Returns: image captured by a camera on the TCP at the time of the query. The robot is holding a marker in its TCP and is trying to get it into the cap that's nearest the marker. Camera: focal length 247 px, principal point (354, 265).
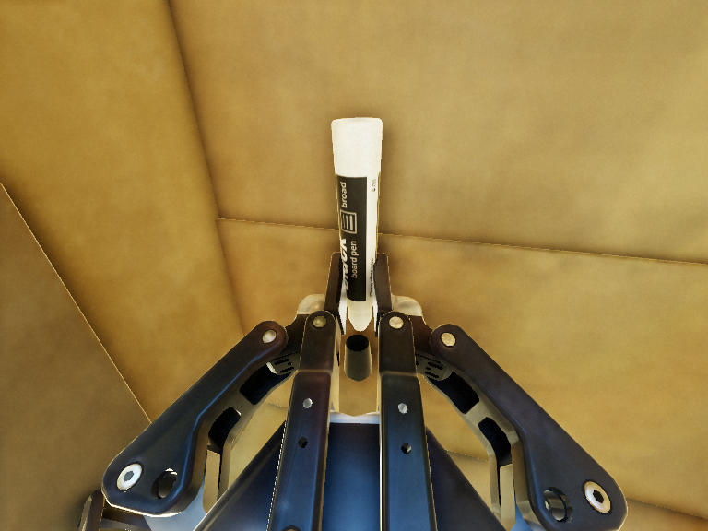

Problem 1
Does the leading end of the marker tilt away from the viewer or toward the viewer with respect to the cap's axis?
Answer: Away
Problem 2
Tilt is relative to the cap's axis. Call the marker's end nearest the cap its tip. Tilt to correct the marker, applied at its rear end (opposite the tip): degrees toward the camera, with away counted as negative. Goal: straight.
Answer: -8°
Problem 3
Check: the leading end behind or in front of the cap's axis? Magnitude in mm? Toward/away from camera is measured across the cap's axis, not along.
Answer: Behind, 1 mm
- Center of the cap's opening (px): (357, 342)
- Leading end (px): (360, 325)
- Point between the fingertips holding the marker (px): (359, 265)
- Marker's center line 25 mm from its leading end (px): (359, 295)
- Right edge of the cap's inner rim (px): (368, 342)
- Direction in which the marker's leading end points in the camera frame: [0.03, 0.82, 0.58]
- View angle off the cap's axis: 46 degrees
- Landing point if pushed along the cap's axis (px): (360, 341)
